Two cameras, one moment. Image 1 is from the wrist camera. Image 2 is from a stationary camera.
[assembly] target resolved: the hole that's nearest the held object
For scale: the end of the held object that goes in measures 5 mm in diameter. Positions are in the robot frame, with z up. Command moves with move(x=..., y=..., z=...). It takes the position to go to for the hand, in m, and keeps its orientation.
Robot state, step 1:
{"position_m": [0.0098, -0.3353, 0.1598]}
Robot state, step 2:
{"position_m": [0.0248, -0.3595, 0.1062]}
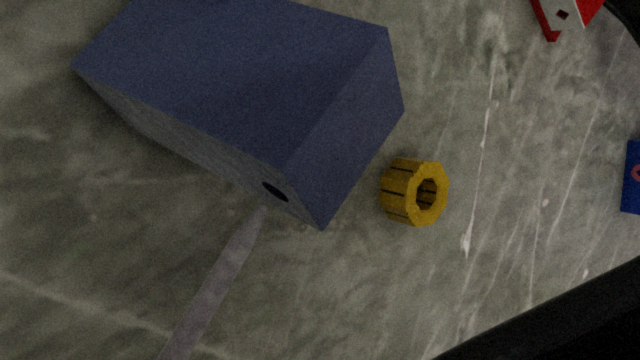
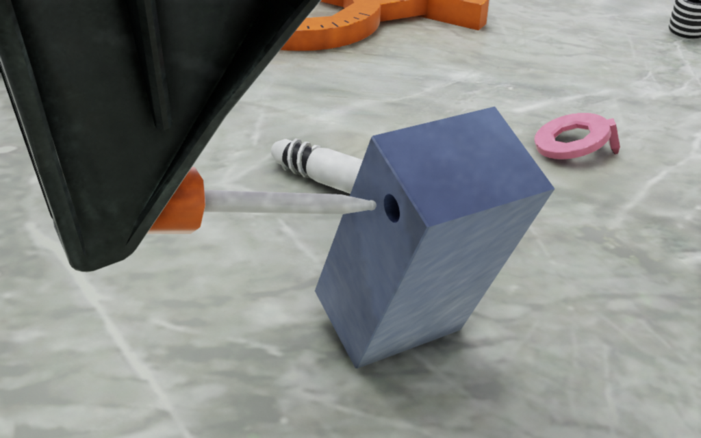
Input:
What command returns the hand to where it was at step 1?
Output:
move(x=0.0098, y=-0.3353, z=0.1598)
